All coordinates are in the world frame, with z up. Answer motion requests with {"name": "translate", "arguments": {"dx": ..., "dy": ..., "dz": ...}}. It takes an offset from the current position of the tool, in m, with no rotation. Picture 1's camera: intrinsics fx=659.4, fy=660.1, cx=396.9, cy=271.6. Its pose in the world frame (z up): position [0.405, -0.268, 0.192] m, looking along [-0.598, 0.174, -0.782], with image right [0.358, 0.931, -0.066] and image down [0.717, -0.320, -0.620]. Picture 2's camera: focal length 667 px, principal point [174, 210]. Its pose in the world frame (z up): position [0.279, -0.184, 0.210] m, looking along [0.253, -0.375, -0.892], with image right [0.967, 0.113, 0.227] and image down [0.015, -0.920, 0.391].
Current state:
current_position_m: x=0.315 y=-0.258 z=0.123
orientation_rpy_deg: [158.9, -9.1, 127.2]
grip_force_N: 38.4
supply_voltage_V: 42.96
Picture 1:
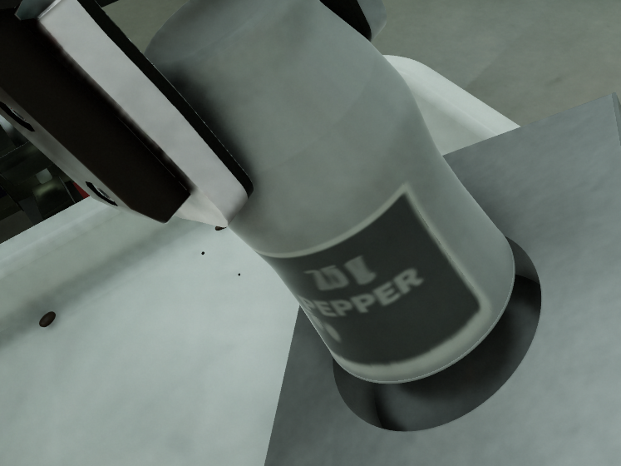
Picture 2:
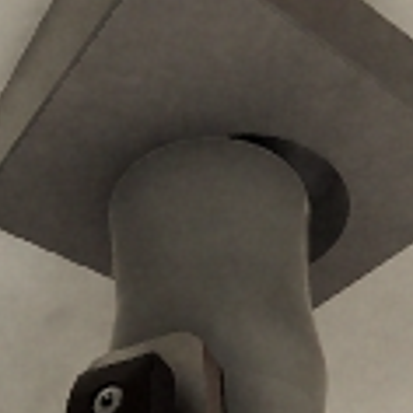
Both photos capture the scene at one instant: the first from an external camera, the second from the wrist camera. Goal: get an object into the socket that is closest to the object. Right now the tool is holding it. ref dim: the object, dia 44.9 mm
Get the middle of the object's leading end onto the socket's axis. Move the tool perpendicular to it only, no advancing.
{"name": "translate", "arguments": {"dx": 0.007, "dy": -0.001, "dz": 0.001}}
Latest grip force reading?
38.4 N
